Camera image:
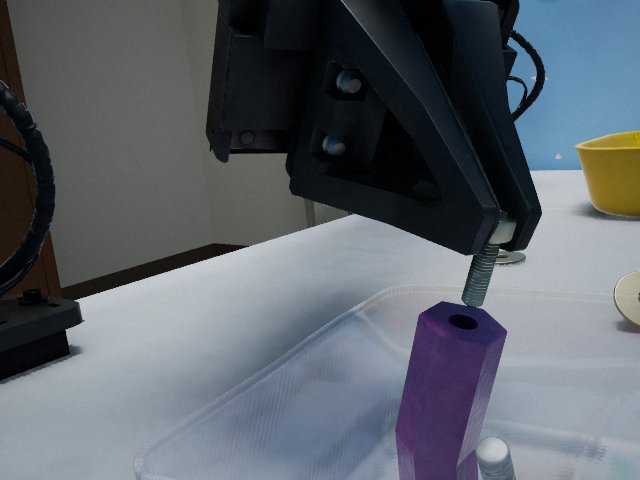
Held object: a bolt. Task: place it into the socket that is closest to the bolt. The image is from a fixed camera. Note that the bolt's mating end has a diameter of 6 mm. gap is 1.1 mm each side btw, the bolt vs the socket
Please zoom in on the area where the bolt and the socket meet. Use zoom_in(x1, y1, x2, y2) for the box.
zoom_in(370, 210, 560, 400)
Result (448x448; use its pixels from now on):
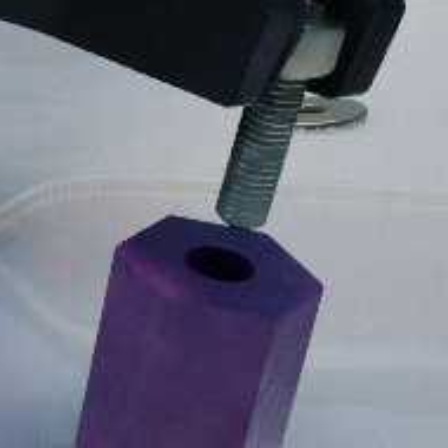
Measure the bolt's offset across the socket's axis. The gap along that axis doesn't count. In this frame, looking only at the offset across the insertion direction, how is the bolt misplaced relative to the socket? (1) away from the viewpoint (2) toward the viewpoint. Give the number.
2
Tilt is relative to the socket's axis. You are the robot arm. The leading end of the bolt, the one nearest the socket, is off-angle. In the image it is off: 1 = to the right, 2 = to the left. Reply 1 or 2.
2
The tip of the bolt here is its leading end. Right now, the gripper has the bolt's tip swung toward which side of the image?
Left
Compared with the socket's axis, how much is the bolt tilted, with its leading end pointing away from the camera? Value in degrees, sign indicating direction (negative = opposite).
4
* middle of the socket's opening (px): (219, 263)
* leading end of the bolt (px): (239, 218)
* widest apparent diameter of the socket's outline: 72 px
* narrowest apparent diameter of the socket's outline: 32 px
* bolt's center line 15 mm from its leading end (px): (272, 105)
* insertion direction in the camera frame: [-0.12, 0.91, 0.39]
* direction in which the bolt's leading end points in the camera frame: [-0.14, 0.88, 0.46]
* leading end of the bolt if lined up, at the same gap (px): (232, 210)
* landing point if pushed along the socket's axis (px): (226, 272)
